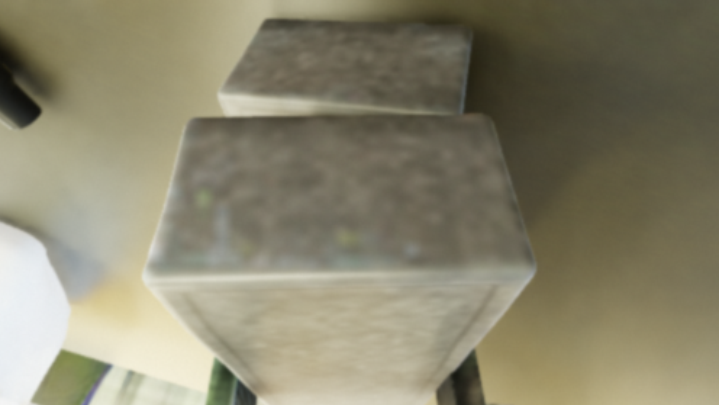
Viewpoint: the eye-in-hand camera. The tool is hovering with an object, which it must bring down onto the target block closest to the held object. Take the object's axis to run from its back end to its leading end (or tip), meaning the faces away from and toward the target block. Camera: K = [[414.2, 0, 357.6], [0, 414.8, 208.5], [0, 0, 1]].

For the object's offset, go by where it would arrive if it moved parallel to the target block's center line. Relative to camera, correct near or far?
Far
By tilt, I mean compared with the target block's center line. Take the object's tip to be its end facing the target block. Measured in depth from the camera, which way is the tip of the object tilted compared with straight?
Away from the camera
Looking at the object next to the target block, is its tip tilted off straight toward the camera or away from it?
Its tip is tilted off away from the camera.
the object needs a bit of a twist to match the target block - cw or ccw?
ccw
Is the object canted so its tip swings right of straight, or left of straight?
Left
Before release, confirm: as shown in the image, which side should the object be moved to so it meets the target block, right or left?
Right
